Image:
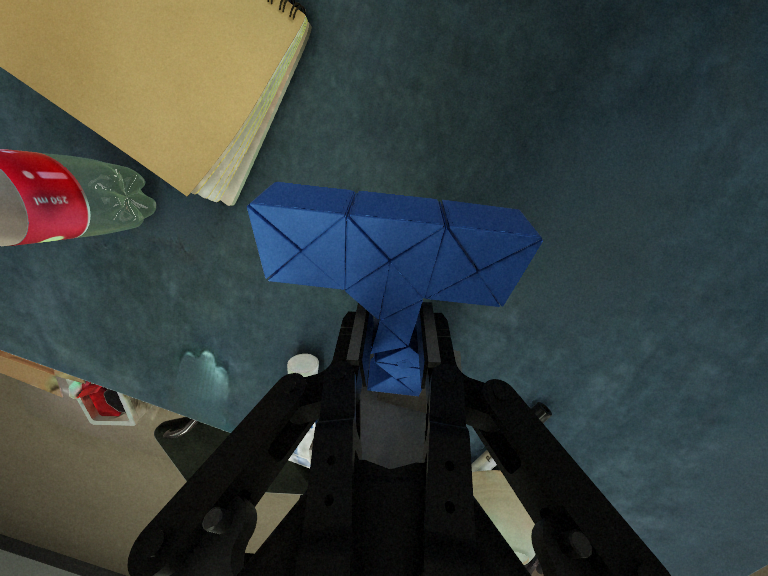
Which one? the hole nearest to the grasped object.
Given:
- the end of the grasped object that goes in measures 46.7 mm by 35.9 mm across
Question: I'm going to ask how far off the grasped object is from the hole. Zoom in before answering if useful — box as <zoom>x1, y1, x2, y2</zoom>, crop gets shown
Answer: <zoom>250, 170, 620, 540</zoom>
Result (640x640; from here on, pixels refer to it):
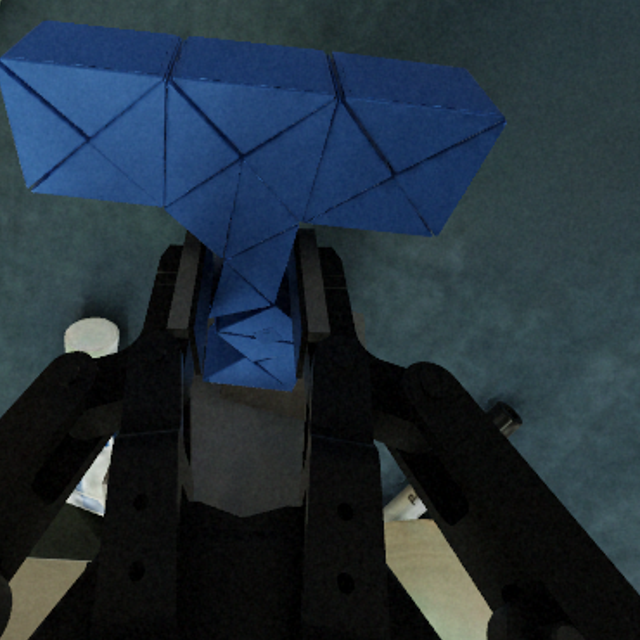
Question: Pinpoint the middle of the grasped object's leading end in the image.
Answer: (251, 333)
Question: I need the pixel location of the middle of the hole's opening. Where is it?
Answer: (277, 355)
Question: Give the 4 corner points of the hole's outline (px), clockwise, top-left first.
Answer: (241, 300), (325, 320), (324, 425), (218, 398)
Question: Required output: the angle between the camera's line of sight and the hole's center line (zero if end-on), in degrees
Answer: 37°
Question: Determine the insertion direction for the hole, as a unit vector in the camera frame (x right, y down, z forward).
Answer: [-0.13, 0.80, 0.58]
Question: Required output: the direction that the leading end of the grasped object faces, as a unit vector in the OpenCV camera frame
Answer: [-0.09, 0.75, 0.66]
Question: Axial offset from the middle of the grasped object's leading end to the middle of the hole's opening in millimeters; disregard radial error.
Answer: 12 mm
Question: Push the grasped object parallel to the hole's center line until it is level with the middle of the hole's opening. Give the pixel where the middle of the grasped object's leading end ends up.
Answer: (247, 351)
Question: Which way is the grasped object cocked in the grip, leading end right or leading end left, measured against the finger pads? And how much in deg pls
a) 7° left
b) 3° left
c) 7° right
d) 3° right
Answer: a
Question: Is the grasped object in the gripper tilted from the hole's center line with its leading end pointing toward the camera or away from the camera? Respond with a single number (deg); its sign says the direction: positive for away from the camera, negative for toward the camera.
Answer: 6
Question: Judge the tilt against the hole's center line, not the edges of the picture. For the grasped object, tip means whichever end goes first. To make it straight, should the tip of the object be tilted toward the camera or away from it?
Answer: The tip should be tilted 6° toward the camera.
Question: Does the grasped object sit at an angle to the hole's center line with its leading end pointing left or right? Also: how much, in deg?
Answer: Right, 1°
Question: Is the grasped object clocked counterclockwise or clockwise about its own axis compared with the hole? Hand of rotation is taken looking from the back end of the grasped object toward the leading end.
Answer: Counterclockwise
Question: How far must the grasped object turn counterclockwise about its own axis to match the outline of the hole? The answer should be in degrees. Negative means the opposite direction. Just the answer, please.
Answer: -8
